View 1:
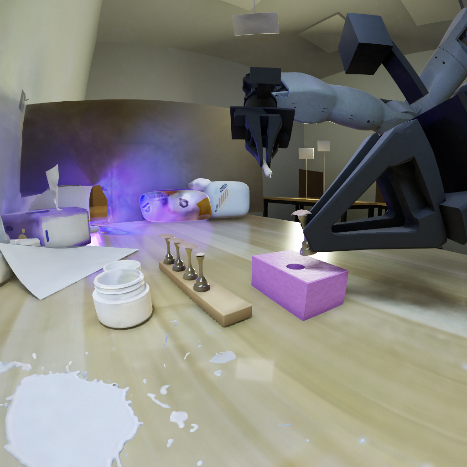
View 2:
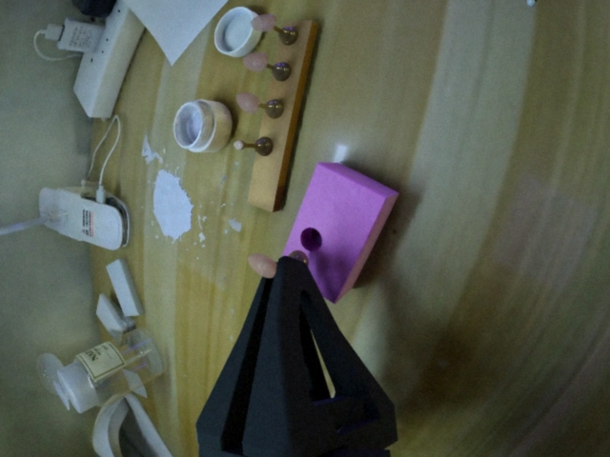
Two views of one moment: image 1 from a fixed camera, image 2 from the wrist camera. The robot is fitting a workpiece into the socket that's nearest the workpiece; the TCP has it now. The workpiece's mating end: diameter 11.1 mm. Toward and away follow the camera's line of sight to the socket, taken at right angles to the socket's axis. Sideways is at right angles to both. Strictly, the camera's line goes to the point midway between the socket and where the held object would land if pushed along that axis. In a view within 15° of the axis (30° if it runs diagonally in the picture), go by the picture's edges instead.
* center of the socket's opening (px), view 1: (295, 266)
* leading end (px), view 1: (309, 252)
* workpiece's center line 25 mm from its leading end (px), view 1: (301, 211)
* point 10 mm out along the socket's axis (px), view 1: (296, 251)
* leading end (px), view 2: (299, 262)
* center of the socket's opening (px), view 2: (311, 239)
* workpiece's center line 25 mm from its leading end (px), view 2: (261, 266)
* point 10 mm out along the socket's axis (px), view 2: (300, 244)
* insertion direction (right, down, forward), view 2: [0.49, -0.18, 0.85]
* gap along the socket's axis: 10.5 mm
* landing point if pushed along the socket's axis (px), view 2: (310, 256)
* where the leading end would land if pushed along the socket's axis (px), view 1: (307, 269)
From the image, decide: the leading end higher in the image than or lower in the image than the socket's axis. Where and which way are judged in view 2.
lower
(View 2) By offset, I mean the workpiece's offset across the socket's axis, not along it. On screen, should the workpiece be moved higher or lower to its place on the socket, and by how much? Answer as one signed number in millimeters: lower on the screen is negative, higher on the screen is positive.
+7.2 mm
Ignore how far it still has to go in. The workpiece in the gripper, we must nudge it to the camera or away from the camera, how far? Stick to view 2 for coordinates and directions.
To the camera, 4.8 mm.
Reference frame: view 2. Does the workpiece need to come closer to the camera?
Yes.
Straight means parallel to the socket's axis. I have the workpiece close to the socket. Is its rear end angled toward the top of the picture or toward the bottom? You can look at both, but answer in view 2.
Top
